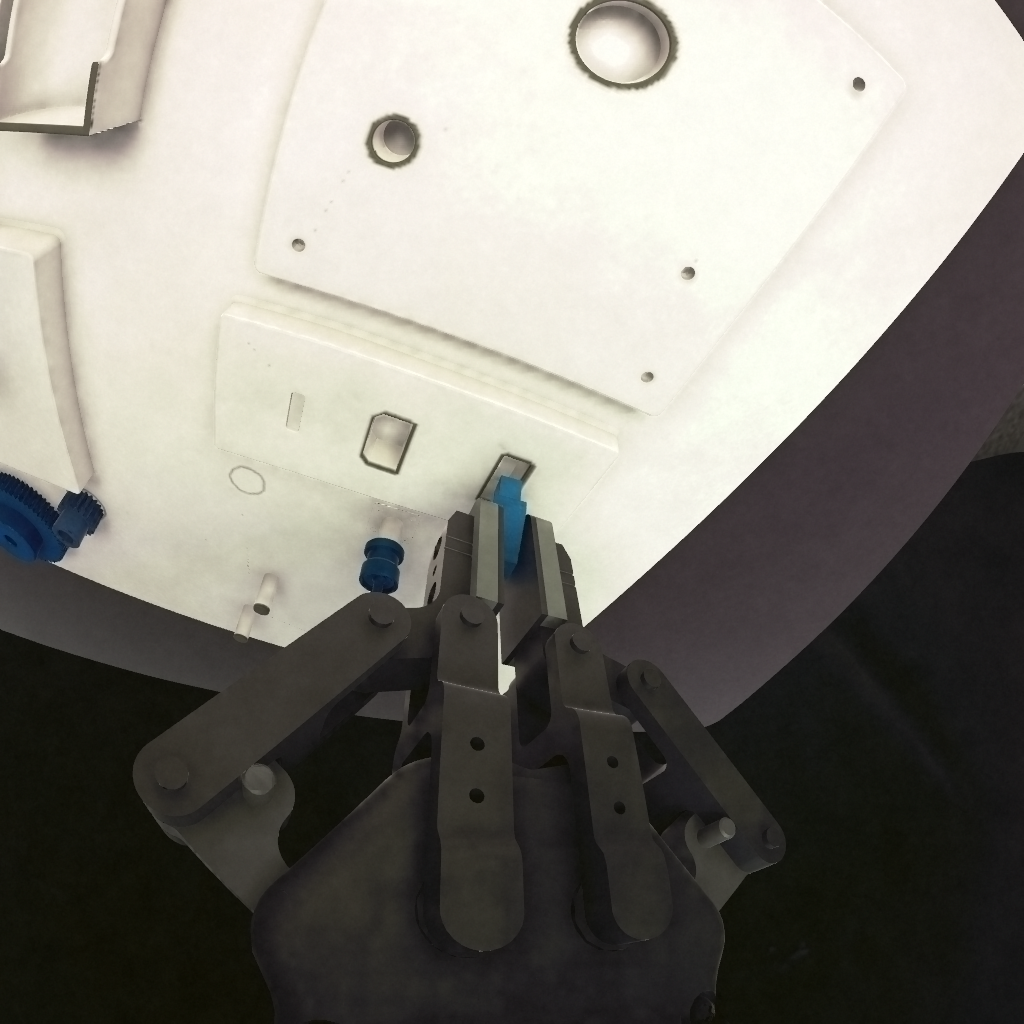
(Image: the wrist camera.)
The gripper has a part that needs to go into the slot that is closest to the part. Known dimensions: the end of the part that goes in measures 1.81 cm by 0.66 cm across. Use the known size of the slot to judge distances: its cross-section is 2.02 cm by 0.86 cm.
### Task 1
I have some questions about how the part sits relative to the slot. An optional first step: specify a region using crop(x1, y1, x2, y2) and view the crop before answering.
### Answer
crop(450, 440, 550, 540)
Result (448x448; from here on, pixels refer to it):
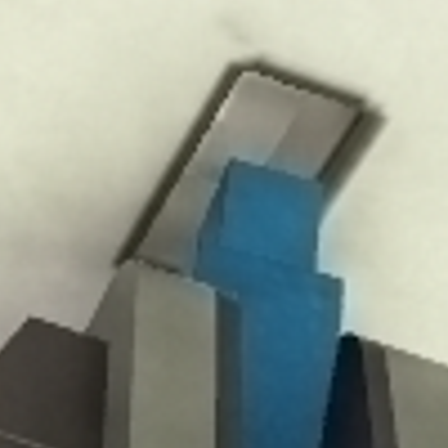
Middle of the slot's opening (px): (242, 192)
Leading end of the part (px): (239, 253)
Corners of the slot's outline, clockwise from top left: (243, 70), (365, 112), (241, 302), (128, 267)
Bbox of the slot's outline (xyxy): [128, 70, 365, 302]
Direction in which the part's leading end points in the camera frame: [0.07, -0.77, 0.63]
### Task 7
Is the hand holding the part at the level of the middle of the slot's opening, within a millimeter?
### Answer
No
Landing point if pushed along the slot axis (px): (241, 215)
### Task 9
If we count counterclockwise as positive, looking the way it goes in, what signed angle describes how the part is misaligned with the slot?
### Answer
7°
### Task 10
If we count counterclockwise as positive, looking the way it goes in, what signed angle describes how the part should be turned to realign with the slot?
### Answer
-7°
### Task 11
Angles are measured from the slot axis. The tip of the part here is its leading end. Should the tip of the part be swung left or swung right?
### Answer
It should be swung left.
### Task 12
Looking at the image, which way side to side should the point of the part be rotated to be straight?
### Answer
Left
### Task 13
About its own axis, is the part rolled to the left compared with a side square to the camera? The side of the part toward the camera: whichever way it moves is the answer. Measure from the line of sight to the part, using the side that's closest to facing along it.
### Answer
No
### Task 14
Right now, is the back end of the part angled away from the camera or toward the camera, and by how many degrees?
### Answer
Away from the camera, 3 degrees
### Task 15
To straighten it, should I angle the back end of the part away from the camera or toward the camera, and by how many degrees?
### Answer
Toward the camera, 3 degrees
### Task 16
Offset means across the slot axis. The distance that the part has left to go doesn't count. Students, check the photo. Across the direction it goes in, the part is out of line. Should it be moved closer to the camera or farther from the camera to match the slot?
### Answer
Closer
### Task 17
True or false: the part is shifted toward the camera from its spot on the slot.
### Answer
False
